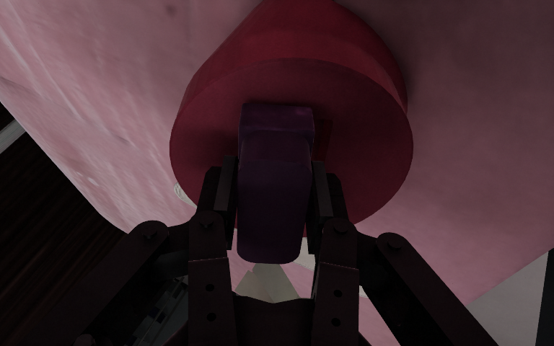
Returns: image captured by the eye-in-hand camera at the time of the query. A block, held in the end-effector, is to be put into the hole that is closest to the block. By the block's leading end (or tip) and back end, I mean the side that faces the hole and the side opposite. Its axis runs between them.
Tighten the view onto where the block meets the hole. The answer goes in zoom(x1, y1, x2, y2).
zoom(90, 10, 330, 250)
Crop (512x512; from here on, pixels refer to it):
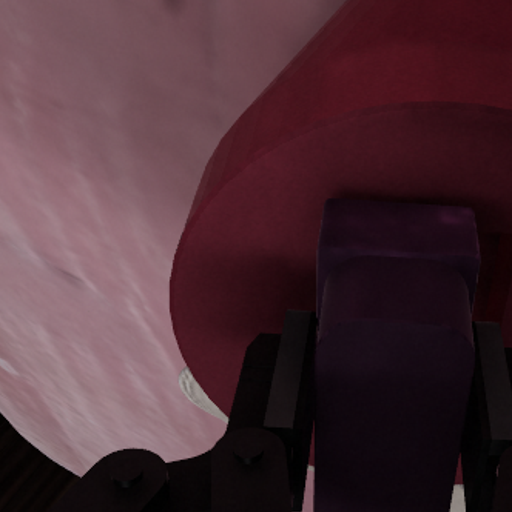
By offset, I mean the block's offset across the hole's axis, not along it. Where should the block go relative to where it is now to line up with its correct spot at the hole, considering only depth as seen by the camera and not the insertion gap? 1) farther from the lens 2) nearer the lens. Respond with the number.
1
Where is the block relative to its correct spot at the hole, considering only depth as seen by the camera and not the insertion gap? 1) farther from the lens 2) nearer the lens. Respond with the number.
2
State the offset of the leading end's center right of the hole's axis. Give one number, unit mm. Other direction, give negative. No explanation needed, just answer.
-9.0
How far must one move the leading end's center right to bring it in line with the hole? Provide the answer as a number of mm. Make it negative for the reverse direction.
9.0
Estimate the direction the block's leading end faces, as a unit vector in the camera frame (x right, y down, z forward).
[0.00, -0.62, 0.78]
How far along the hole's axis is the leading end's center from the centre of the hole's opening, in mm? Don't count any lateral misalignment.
7.5 mm
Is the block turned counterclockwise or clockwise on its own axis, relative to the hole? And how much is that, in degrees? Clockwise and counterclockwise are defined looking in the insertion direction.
0°
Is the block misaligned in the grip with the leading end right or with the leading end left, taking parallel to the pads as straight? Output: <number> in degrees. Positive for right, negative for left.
0
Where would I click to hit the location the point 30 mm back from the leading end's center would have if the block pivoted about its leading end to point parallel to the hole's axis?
(386, 422)
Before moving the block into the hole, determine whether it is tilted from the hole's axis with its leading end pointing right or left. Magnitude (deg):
Left, 1°
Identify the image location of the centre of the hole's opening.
(427, 337)
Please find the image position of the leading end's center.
(390, 323)
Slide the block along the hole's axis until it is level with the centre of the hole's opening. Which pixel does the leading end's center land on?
(390, 301)
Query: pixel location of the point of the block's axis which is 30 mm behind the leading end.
(388, 412)
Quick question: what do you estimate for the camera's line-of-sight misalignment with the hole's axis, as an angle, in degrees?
44°
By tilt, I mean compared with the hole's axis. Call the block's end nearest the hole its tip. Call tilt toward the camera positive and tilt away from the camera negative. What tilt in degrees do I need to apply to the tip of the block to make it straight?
+6°
